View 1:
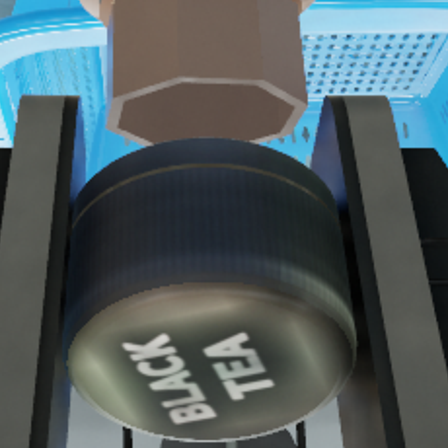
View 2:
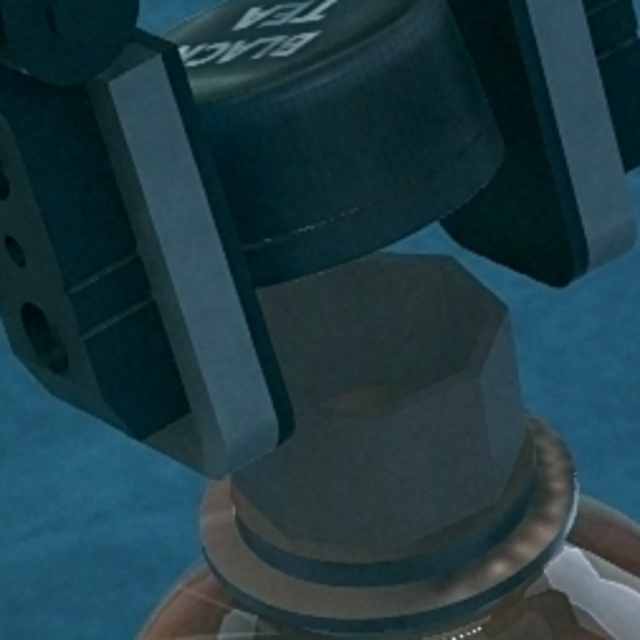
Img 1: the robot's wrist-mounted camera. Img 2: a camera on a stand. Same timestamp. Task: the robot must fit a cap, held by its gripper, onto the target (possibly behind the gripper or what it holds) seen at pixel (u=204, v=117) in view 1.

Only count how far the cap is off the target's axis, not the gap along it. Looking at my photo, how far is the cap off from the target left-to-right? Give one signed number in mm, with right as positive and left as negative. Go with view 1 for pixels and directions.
-0.6 mm
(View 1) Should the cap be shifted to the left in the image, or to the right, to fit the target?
It should be shifted to the right.
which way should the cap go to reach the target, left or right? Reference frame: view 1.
right
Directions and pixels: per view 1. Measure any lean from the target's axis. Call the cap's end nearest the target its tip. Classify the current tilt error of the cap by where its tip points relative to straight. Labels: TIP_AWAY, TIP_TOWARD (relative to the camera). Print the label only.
TIP_AWAY
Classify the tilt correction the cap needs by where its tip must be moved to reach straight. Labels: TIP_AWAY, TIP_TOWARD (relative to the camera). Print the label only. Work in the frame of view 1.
TIP_TOWARD
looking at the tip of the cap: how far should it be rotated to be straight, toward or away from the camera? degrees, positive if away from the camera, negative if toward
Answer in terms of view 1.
-20°
